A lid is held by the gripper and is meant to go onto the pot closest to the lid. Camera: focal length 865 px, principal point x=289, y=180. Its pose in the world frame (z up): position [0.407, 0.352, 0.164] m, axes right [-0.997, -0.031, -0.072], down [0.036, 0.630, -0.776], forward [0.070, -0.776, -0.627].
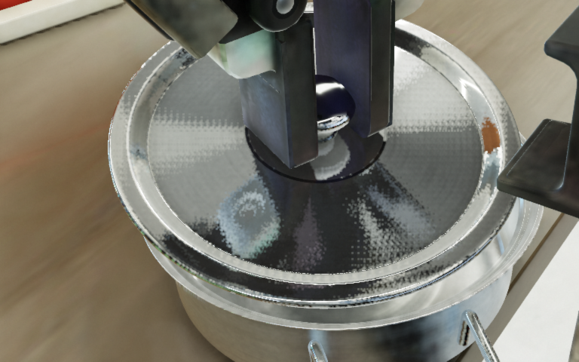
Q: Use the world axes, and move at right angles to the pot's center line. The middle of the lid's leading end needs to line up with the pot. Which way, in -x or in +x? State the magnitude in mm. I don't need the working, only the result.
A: 4.9 mm -x
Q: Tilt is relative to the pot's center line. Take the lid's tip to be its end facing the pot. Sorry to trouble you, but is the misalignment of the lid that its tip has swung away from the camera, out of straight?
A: Yes
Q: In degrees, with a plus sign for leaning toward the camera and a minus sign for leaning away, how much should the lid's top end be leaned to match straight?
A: -10°
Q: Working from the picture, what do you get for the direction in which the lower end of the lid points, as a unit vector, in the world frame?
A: [0.10, -0.18, -0.98]
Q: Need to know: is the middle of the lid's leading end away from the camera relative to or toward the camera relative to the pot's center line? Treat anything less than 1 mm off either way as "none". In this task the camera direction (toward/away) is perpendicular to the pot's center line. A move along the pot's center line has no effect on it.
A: away
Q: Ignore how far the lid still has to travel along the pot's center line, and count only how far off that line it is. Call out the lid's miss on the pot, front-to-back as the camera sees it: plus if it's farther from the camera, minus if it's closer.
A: +2.1 mm
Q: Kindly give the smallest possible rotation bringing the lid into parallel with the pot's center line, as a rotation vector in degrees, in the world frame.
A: [10, 6, 0]
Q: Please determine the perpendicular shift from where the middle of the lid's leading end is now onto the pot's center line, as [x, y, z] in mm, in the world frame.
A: [-4.9, 2.0, 0.0]
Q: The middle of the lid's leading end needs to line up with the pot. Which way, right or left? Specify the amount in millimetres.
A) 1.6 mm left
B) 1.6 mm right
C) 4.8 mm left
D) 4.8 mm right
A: D
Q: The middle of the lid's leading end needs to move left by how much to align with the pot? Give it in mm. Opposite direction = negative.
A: -4.8
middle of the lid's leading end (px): x=315, y=137
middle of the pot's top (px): x=337, y=176
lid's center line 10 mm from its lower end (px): x=317, y=107
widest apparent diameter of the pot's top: 409 px
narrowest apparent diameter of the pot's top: 257 px
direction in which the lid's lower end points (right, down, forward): [-0.03, 0.65, 0.76]
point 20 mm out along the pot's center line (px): x=334, y=109
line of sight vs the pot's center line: 51°
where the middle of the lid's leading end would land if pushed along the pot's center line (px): x=317, y=172
